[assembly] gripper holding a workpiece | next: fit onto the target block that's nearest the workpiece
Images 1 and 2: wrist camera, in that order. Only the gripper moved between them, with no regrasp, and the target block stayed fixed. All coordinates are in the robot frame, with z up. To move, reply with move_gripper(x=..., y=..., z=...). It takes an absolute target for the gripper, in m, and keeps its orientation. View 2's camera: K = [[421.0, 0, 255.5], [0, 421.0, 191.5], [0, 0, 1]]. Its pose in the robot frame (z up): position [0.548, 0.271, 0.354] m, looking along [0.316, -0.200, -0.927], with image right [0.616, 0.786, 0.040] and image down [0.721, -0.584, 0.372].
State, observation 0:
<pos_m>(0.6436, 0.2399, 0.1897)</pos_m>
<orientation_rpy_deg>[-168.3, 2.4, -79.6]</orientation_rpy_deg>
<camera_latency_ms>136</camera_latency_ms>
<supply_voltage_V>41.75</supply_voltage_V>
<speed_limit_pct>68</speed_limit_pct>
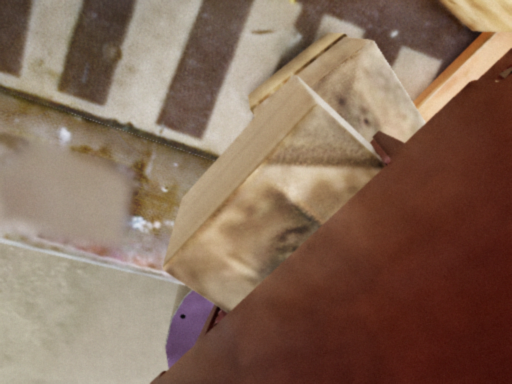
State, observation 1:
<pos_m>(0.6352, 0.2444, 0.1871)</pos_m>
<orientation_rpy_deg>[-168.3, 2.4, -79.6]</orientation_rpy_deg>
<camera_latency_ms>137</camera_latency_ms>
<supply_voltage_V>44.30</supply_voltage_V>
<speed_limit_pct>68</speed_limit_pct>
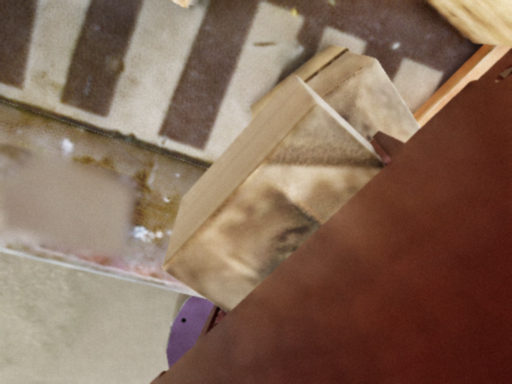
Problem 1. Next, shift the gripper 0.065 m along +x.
move_gripper(x=0.7002, y=0.2444, z=0.1871)

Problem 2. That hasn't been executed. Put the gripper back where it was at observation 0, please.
move_gripper(x=0.6436, y=0.2399, z=0.1897)
